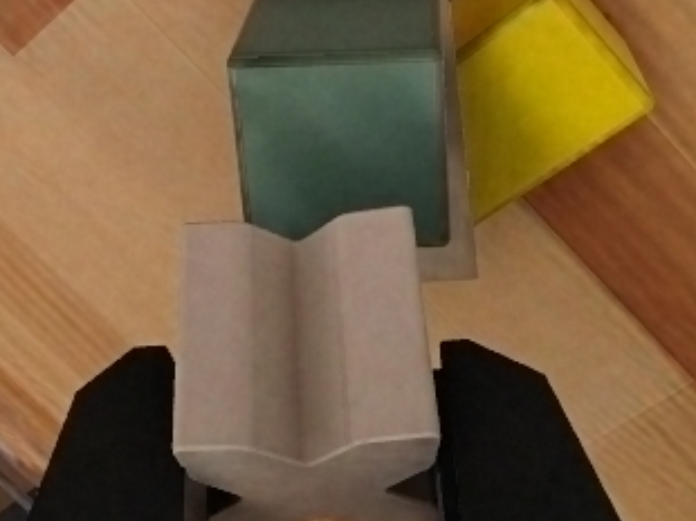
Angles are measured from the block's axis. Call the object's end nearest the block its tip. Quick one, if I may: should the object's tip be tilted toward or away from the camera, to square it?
Away

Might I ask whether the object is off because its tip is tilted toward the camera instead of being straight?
Yes

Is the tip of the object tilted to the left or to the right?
The tip is tilted to the left.

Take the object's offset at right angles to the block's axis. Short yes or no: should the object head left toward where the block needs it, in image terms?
No
